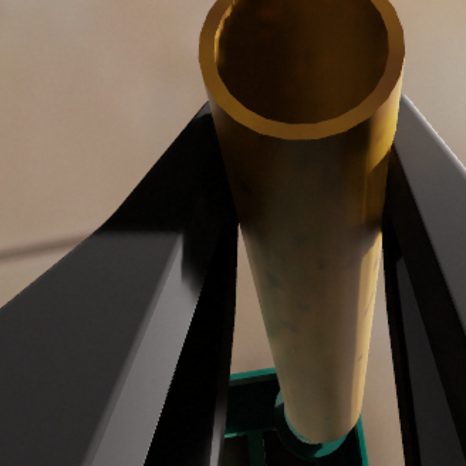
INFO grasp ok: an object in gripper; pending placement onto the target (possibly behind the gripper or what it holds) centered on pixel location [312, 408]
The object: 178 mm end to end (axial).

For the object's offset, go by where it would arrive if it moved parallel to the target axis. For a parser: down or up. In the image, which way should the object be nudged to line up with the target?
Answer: down
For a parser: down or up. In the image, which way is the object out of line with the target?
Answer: up
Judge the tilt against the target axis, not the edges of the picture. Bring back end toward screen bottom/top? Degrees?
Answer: Toward screen bottom, 6.7°
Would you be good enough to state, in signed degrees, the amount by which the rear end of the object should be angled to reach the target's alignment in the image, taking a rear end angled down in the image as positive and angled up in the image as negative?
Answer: +6.7°
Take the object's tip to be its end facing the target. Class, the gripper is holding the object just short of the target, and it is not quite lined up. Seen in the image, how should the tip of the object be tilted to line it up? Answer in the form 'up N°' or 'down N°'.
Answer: up 6.7°
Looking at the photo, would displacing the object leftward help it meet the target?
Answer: Yes
